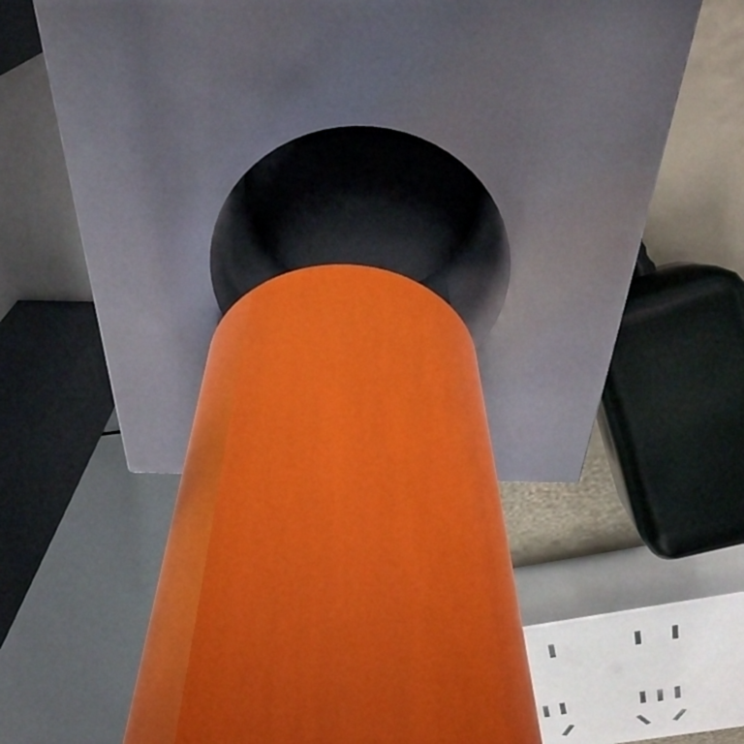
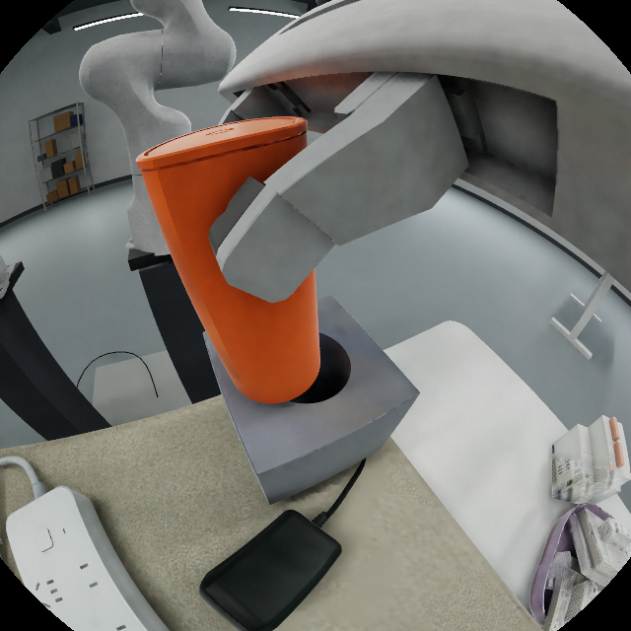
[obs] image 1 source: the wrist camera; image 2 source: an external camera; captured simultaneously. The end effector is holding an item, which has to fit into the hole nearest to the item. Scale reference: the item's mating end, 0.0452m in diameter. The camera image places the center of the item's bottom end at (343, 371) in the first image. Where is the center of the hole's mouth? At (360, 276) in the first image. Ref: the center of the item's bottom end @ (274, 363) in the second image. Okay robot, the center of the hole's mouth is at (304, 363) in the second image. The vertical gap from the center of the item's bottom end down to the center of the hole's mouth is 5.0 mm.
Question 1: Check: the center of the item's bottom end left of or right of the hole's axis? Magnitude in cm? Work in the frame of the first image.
Left, 0.23 cm
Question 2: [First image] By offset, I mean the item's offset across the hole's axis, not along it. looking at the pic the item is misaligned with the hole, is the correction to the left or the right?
to the right
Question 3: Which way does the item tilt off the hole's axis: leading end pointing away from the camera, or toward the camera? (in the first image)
Toward
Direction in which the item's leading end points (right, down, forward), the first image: [-0.01, -0.69, 0.73]
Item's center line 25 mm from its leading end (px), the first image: (340, 488)
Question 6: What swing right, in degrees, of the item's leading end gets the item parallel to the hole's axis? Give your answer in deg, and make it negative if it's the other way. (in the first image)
1
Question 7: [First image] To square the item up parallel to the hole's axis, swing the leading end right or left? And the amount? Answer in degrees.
Right, 1 degree
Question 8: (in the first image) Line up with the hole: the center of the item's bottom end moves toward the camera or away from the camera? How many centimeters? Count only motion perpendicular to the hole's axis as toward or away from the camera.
Toward, 1.56 cm
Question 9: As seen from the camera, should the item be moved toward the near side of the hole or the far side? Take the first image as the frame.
near
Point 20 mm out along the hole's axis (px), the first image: (359, 339)
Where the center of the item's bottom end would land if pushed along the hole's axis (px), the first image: (344, 355)
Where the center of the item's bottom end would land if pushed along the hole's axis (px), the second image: (275, 369)
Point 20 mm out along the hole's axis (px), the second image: (306, 336)
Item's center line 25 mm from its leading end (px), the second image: (265, 330)
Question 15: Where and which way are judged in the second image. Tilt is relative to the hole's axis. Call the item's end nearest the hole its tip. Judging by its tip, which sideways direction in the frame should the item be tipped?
Left
